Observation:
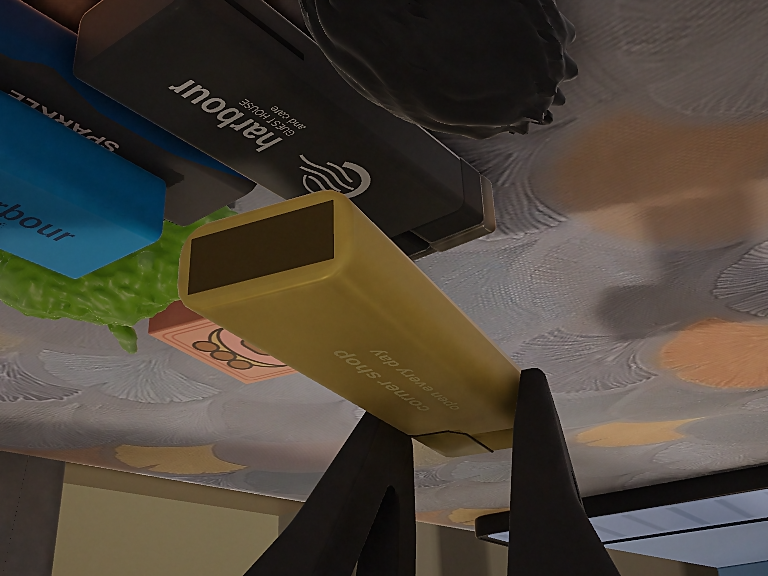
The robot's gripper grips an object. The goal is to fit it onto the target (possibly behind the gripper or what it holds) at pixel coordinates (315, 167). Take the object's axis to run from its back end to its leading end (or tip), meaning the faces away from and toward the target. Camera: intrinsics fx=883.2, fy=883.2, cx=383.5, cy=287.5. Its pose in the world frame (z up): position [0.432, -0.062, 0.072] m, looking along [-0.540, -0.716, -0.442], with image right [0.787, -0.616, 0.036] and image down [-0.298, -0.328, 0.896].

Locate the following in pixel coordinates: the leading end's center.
(401, 320)
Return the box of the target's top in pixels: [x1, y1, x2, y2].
[83, 5, 488, 264]
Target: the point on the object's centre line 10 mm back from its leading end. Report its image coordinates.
(404, 382)
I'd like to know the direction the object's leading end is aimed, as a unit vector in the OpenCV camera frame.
[-0.03, -0.90, 0.42]
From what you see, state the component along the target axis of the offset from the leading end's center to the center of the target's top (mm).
28.0
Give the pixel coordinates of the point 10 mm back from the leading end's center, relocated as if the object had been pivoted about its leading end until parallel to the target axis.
(404, 381)
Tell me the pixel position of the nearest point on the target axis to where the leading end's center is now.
(316, 321)
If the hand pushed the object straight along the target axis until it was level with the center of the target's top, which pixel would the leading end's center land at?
(394, 168)
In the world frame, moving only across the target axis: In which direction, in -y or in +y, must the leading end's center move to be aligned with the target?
+y
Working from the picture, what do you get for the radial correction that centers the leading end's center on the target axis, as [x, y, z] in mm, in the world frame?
[-9.8, 8.8, 0.0]
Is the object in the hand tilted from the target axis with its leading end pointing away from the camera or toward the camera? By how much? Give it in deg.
1 deg toward
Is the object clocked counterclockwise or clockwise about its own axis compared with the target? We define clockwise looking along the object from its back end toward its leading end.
clockwise
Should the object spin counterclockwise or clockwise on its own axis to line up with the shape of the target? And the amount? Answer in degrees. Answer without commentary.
12 deg counterclockwise
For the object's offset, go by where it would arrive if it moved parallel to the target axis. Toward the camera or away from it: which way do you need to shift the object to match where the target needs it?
Toward
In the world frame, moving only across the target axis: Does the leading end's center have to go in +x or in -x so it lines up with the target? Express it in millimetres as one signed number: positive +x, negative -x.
-9.8
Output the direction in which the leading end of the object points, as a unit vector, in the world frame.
[0.02, 0.01, -1.00]
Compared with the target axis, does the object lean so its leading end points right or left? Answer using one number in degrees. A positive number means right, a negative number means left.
0
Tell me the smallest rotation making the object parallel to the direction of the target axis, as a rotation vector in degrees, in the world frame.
[-1, 1, 0]
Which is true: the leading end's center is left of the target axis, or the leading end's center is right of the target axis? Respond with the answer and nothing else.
right
